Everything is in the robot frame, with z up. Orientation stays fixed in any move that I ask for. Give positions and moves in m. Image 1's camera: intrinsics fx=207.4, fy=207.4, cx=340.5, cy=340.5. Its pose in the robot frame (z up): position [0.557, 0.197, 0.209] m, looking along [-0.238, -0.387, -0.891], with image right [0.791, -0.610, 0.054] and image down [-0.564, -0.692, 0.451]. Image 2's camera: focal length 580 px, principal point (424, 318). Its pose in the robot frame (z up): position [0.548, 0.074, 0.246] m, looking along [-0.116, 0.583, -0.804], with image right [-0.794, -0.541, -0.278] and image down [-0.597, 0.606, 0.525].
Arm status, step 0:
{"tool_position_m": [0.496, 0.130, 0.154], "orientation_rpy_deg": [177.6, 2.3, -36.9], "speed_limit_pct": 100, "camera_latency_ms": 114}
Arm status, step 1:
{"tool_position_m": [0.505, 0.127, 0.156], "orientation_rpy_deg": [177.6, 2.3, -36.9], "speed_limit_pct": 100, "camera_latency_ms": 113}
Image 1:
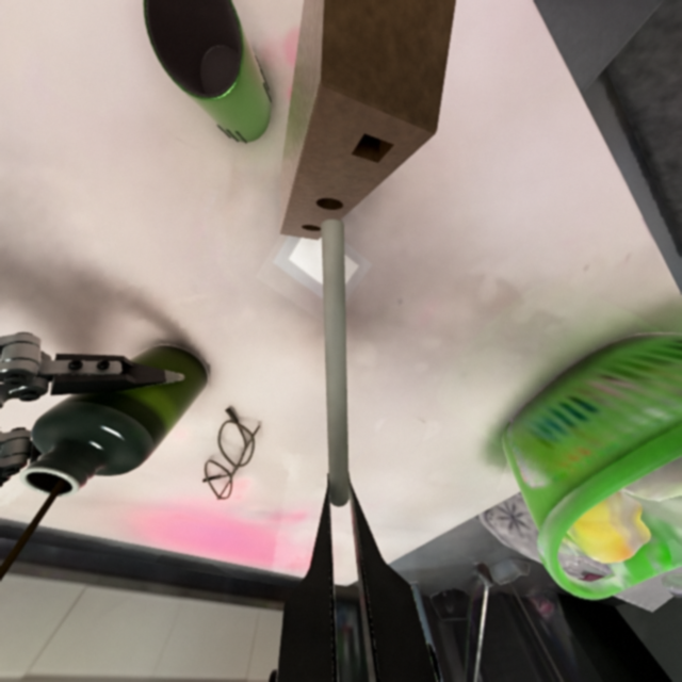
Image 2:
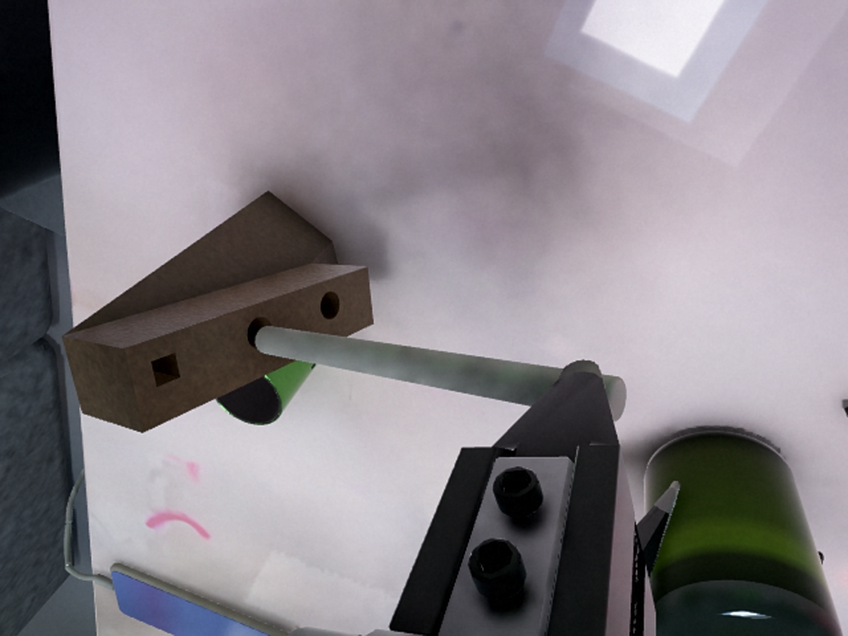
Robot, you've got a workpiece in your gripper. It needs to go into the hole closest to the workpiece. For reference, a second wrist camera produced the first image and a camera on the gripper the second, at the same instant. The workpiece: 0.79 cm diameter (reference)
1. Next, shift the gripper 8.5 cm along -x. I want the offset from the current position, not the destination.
[-0.085, 0.000, 0.000]
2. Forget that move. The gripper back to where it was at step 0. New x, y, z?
[0.496, 0.130, 0.154]
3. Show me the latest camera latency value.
113 ms
